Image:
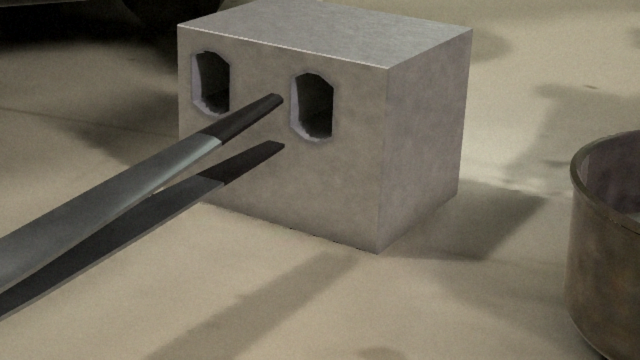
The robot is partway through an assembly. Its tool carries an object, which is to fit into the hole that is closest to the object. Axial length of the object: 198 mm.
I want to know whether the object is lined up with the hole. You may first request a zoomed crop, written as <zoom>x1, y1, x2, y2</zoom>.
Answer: <zoom>90, 0, 360, 270</zoom>
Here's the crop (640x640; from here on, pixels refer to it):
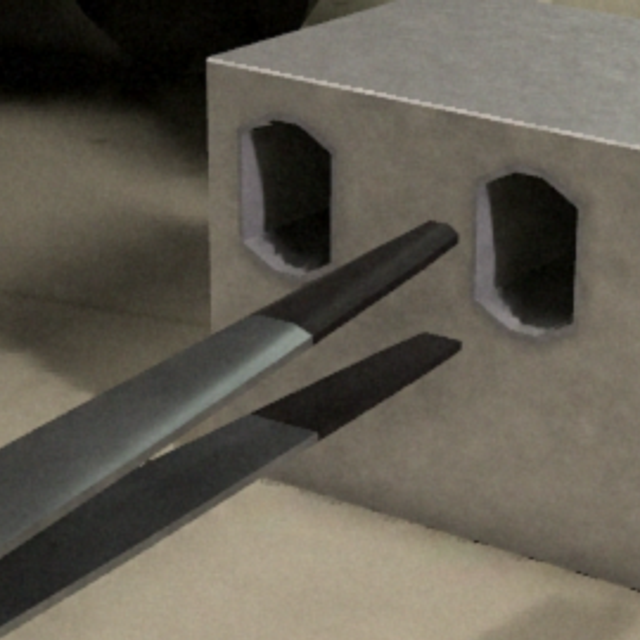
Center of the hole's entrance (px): (525, 254)
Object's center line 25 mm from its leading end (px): (309, 363)
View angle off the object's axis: 40 degrees
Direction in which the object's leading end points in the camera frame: [0.53, -0.37, 0.77]
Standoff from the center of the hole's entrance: 13.9 mm
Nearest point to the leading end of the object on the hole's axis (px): (460, 285)
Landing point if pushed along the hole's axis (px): (506, 256)
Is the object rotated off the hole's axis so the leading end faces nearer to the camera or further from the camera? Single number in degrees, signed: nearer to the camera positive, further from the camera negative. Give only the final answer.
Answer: +2
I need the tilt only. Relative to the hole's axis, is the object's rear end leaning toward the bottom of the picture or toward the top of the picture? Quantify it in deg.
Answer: 3 degrees down
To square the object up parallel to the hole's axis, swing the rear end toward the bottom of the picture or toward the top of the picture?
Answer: Up
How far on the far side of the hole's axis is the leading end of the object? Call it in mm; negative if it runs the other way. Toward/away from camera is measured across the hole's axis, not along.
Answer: +2.6
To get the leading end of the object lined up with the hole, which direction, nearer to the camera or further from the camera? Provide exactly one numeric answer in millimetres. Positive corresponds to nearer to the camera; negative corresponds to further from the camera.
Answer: +2.6
